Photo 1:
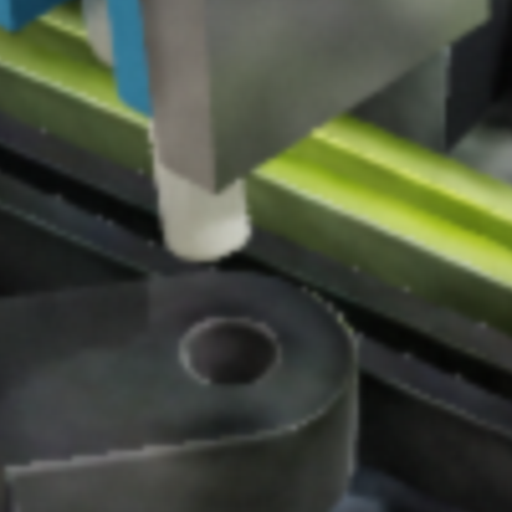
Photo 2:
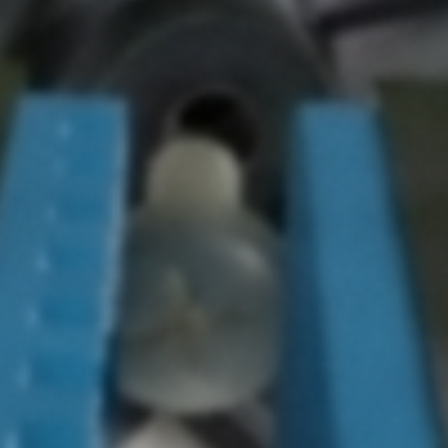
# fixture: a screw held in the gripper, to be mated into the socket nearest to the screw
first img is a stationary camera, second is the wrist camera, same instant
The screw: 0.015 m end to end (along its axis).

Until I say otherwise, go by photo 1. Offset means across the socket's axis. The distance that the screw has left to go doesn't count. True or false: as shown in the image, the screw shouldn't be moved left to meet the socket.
True
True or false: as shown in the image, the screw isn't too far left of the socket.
False
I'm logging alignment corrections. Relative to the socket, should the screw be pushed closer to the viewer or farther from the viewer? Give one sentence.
It should be pushed closer to the viewer.
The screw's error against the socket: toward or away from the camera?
Away
